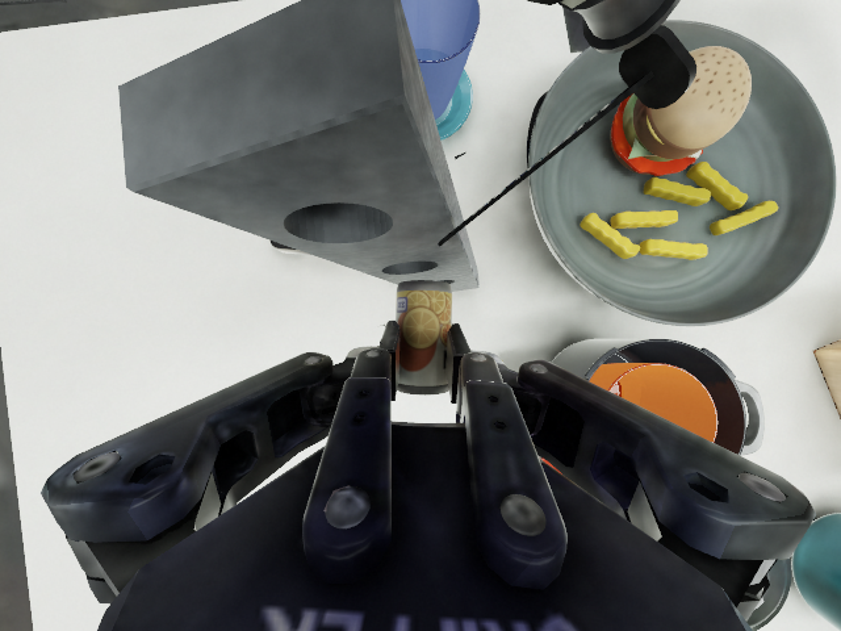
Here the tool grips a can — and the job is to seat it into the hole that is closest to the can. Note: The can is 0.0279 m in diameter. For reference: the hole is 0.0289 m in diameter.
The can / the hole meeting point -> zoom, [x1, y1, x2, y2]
[320, 250, 510, 440]
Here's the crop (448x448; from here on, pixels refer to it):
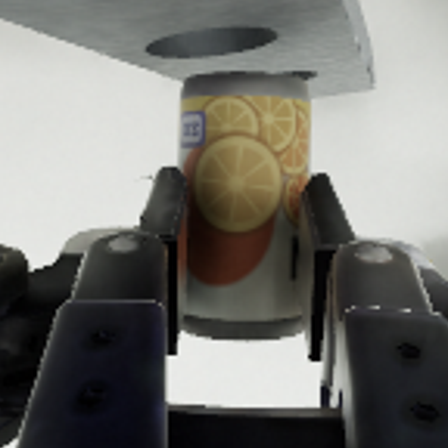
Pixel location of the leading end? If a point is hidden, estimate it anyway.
(245,81)
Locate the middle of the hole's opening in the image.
(212,43)
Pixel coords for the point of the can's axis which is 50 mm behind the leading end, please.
(240,321)
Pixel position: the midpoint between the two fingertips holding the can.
(242,215)
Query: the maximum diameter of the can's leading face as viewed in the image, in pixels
127 px
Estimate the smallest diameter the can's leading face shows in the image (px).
20 px
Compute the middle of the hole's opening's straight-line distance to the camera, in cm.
14.3 cm
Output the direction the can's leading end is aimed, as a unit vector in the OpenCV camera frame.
[0.02, -1.00, 0.05]
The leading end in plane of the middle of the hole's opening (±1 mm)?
No
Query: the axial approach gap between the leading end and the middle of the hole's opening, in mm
10 mm
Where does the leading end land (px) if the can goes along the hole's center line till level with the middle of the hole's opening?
(240,37)
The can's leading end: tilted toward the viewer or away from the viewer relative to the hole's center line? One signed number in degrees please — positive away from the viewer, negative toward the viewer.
1
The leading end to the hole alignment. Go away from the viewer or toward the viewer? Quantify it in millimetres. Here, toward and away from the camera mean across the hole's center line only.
Can't tell exactly from this view: probably between 6 mm toward and 8 mm away. A closer look or another angle would help.
